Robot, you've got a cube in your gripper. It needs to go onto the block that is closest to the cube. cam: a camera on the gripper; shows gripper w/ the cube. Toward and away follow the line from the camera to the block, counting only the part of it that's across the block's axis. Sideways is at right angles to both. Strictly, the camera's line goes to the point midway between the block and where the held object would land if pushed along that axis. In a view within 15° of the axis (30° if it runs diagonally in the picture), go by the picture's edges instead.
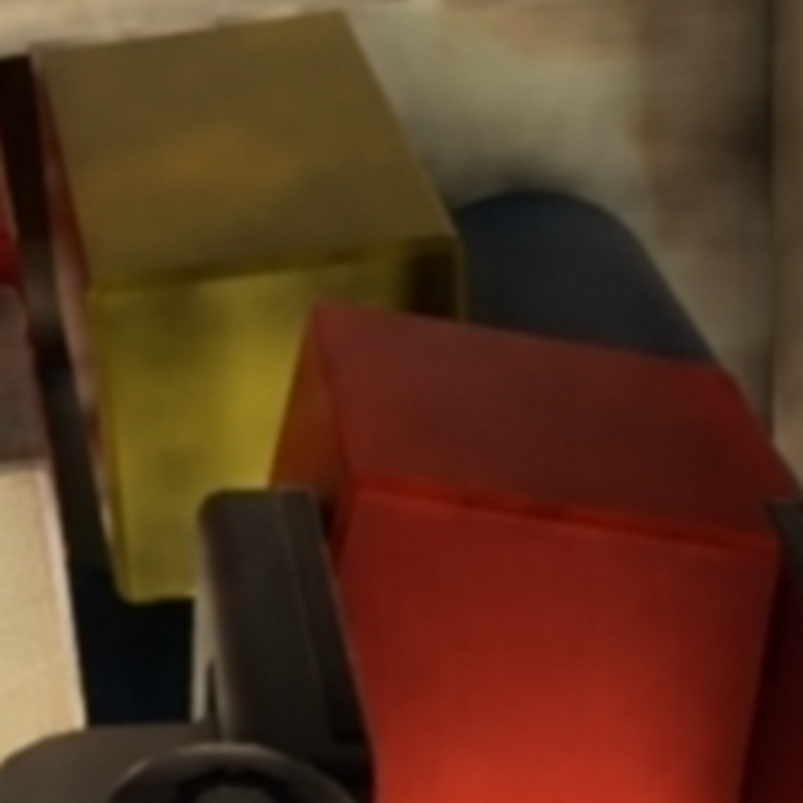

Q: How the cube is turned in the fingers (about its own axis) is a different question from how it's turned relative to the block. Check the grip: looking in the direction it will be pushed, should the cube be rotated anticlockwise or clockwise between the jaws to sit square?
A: It should be rotated anticlockwise between the jaws.

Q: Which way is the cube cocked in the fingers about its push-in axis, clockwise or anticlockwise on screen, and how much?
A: clockwise, 9°

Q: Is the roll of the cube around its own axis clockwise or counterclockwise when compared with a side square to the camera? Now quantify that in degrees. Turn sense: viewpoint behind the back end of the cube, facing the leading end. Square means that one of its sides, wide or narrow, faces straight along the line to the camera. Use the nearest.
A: 28 degrees clockwise

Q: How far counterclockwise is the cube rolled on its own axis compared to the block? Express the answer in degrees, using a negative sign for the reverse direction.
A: -16

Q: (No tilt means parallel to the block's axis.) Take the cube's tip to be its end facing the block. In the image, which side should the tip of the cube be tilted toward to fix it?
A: Left

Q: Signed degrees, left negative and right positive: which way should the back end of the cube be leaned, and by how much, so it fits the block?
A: +4°

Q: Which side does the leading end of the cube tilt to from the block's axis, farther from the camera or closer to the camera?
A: farther

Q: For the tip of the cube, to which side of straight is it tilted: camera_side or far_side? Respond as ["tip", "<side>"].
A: ["tip", "far_side"]
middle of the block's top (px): (288, 429)
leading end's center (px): (472, 524)
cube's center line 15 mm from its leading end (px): (502, 632)
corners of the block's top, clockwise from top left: (84, 283), (468, 235), (478, 566), (119, 613)
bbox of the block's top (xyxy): [84, 235, 478, 613]
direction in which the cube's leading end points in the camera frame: [-0.02, -0.46, 0.89]
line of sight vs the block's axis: 29 degrees

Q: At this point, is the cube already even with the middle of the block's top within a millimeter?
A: no
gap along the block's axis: 25.5 mm
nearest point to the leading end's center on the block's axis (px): (345, 603)
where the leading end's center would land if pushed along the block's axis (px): (401, 357)
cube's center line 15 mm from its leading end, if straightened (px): (522, 641)
